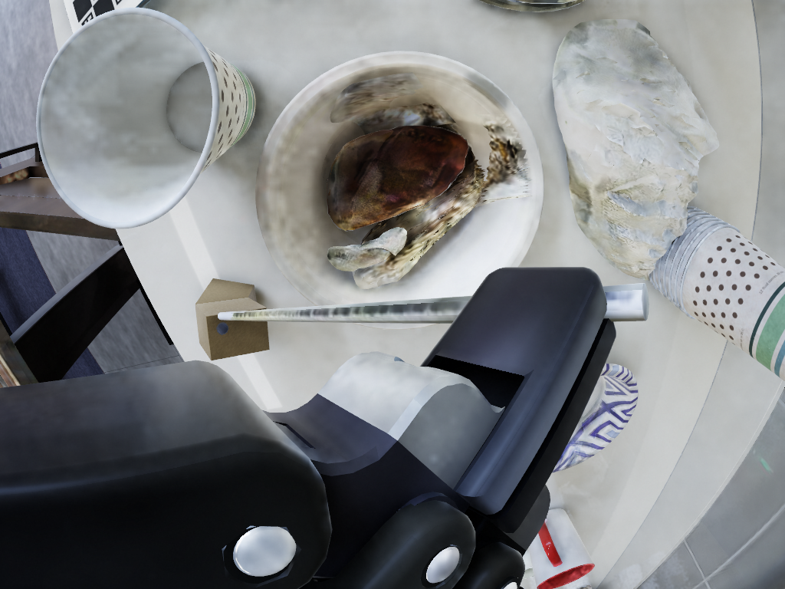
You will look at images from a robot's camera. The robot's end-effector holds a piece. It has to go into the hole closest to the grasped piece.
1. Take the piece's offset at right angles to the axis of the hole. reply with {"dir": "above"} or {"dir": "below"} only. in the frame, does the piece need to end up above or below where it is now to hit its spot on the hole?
{"dir": "below"}
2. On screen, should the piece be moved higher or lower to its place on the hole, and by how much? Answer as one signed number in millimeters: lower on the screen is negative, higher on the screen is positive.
-8.2 mm
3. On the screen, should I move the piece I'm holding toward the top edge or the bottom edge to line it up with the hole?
bottom
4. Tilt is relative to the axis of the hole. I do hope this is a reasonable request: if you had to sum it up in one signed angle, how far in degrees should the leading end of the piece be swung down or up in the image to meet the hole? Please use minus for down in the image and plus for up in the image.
+12°
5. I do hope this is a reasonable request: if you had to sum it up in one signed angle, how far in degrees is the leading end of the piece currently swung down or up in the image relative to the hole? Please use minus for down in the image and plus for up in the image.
-12°
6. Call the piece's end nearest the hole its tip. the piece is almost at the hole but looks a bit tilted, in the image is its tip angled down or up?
its tip is angled down.
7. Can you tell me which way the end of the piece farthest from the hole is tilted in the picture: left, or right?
Right
